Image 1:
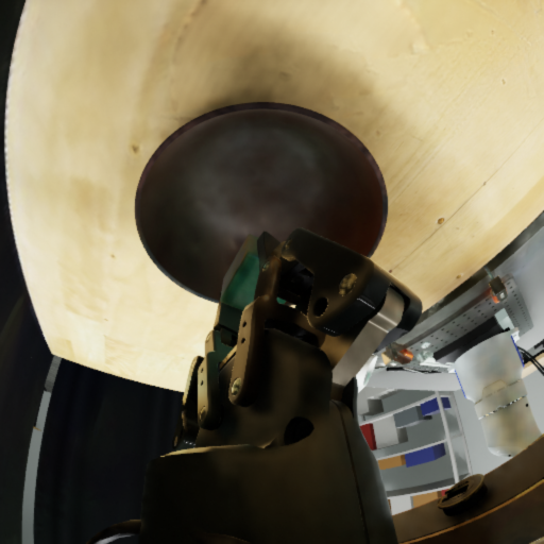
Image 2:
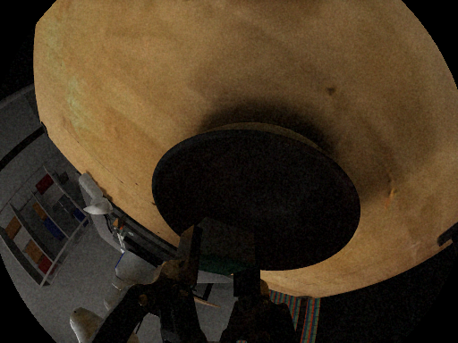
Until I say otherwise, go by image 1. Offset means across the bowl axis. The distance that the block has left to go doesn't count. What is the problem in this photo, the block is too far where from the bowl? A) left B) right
A
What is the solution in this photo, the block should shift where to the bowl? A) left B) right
B
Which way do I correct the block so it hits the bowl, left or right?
right
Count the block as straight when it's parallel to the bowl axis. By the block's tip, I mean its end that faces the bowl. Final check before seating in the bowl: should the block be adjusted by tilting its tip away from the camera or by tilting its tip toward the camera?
It should be adjusted by tilting its tip 13.8° toward the camera.
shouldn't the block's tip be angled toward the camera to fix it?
yes
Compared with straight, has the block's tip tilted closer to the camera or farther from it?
Farther from the camera.
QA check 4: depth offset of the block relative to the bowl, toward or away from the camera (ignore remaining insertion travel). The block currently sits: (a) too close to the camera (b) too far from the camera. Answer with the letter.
b
